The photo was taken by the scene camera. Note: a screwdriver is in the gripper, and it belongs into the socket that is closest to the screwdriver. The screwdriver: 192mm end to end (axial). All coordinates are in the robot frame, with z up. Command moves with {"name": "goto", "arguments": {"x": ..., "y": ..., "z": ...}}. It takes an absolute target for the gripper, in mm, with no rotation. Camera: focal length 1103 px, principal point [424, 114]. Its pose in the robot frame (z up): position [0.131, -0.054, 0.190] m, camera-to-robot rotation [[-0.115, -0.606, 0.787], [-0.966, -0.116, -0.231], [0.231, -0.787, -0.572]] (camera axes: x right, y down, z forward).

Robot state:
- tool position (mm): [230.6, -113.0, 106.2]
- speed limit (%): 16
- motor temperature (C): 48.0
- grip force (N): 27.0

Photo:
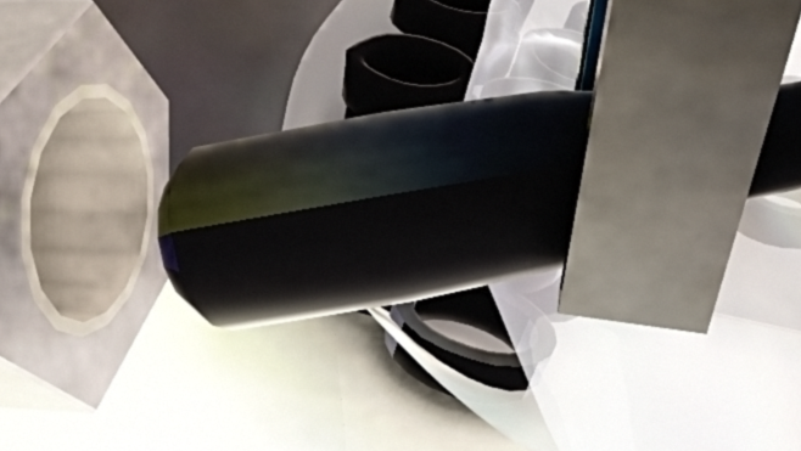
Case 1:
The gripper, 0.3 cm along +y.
{"name": "goto", "arguments": {"x": 230.6, "y": -110.0, "z": 106.2}}
